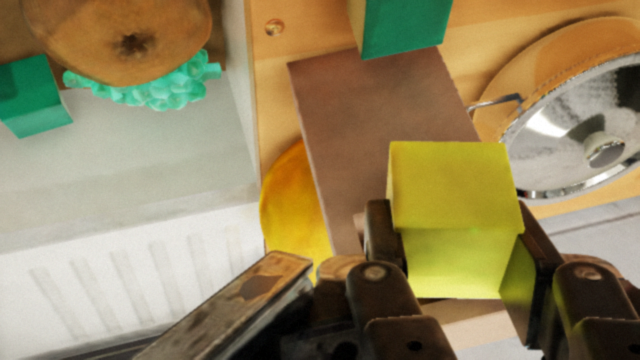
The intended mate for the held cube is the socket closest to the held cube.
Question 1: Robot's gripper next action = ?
Swing the held cube's back end 2 degrees left and 9 degrees closer to the camera, pivoting on its leading end. Turn it 14 degrees counterclockwise, as seen from its back end. Move the held cube 4.9 mm left and 5.2 mm farther from the camera. Then push it straight in.

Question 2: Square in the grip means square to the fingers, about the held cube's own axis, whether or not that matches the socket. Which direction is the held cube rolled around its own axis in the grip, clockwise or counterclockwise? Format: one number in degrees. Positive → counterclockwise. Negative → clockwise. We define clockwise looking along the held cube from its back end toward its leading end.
-1

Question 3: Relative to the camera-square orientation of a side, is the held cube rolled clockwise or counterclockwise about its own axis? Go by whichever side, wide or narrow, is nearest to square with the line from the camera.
counterclockwise
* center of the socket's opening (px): (422, 248)
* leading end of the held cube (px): (439, 254)
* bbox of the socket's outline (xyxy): [352, 189, 500, 315]
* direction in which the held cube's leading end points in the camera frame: [0.03, 0.68, 0.73]
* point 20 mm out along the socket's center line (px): (425, 213)
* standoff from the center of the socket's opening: 7.8 mm
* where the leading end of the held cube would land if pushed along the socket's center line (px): (438, 266)
